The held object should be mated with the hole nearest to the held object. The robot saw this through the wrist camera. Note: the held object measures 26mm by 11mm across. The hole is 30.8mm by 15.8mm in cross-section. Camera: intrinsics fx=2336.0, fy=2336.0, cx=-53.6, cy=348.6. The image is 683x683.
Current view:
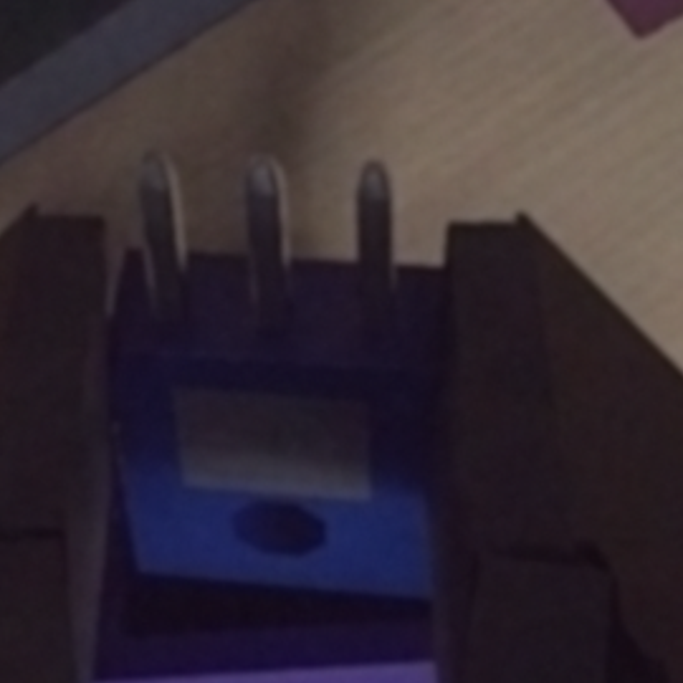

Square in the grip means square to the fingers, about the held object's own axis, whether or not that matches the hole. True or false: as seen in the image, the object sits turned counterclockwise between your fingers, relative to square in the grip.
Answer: False
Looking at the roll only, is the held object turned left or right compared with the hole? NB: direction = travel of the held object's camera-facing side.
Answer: left
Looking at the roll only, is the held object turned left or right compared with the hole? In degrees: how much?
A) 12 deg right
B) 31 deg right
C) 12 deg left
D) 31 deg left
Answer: C
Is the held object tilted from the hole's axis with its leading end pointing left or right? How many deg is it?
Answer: 1 deg right
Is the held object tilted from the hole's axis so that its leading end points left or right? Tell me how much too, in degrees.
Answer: 1 deg right
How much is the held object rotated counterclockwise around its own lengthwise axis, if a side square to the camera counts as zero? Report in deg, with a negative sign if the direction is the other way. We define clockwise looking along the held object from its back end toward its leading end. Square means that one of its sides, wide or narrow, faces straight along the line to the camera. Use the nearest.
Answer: -10
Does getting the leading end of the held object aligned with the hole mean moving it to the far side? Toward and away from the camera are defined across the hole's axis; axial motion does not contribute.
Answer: no
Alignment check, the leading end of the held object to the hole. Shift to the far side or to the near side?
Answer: near side
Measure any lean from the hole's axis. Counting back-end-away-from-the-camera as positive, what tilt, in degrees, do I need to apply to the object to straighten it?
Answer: 8 degrees
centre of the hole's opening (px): (289, 558)
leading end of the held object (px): (290, 535)
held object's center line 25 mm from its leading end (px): (278, 361)
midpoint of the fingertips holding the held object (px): (270, 365)
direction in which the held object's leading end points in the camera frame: [0.15, 0.62, 0.77]
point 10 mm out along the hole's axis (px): (286, 481)
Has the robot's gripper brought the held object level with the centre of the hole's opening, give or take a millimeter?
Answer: yes
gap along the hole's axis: 1 mm
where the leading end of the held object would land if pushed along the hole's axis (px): (290, 542)
